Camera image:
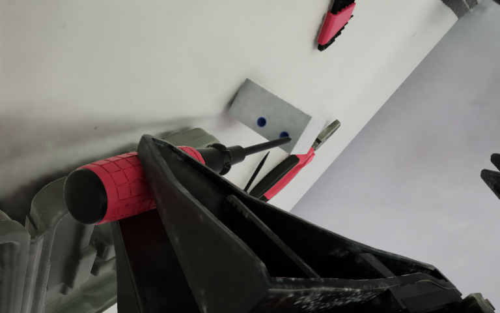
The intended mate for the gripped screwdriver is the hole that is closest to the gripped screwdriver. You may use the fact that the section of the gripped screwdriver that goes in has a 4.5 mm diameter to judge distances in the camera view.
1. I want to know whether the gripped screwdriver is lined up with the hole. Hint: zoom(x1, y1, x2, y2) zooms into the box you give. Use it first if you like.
zoom(230, 80, 330, 180)
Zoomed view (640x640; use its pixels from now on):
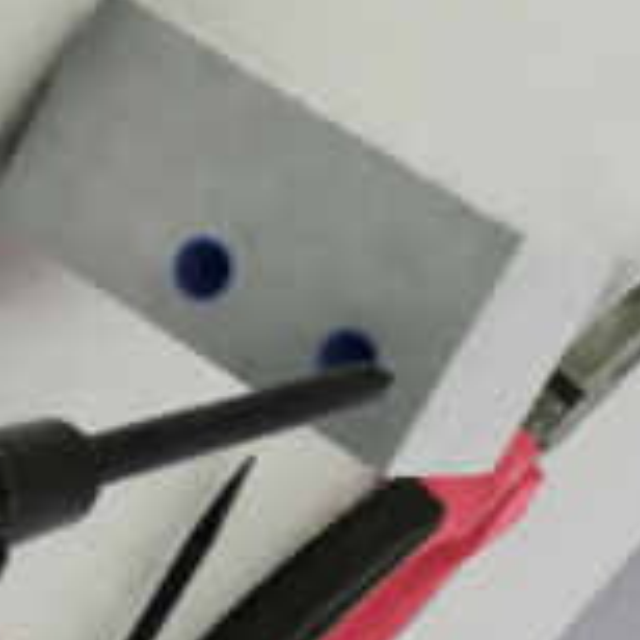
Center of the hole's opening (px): [347, 361]
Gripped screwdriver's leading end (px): [388, 377]
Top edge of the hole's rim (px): [350, 333]
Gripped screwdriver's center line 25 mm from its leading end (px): [280, 407]
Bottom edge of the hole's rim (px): [345, 390]
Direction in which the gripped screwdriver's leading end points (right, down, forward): [0.49, -0.15, 0.86]
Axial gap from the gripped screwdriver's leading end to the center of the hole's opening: 4 mm
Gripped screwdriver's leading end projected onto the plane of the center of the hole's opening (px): [400, 378]
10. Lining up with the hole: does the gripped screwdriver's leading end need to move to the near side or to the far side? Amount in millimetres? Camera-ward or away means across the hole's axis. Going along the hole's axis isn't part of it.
6 mm to the far side
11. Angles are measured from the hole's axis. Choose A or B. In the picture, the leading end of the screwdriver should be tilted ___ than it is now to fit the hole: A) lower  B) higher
A
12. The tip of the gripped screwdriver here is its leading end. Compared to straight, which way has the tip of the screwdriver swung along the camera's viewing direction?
Toward the camera
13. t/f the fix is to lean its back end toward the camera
true
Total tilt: 10°
